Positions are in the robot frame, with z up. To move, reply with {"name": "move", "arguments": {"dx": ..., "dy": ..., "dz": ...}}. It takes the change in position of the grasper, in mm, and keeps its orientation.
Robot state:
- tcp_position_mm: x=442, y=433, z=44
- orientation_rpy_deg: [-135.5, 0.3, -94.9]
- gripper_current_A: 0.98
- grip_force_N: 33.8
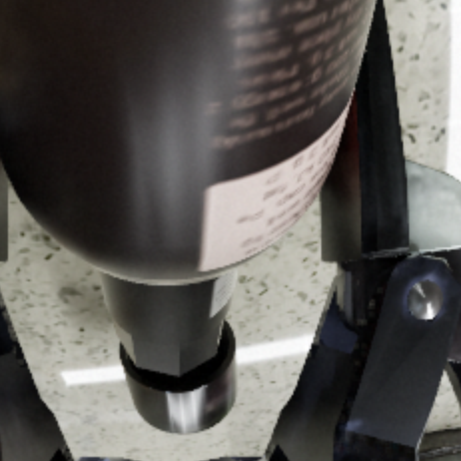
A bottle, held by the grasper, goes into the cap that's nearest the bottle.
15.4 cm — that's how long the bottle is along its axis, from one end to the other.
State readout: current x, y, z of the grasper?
x=442, y=433, z=44
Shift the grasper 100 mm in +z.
{"name": "move", "arguments": {"dx": 0, "dy": 0, "dz": 100}}
